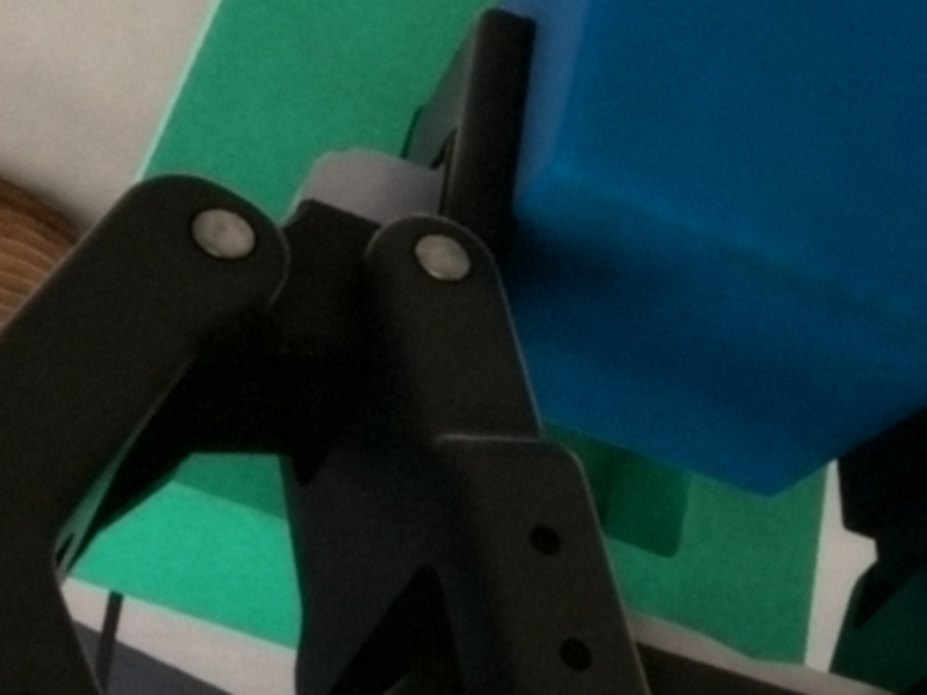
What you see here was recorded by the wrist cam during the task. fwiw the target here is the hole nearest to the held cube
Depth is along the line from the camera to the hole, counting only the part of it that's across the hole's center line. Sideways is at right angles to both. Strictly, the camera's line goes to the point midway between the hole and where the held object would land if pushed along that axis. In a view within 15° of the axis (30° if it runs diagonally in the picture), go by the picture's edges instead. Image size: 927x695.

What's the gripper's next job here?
Shift the held cube 6 mm to the far side. Then slide it straight in.
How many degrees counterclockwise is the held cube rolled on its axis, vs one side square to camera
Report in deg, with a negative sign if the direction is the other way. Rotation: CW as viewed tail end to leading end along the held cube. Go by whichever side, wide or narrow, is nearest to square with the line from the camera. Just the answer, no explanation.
30
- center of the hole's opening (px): [542, 323]
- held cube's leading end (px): [620, 254]
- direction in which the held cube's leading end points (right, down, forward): [-0.46, 0.47, 0.76]
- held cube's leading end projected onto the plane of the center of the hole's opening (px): [518, 349]
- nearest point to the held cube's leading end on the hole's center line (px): [645, 226]
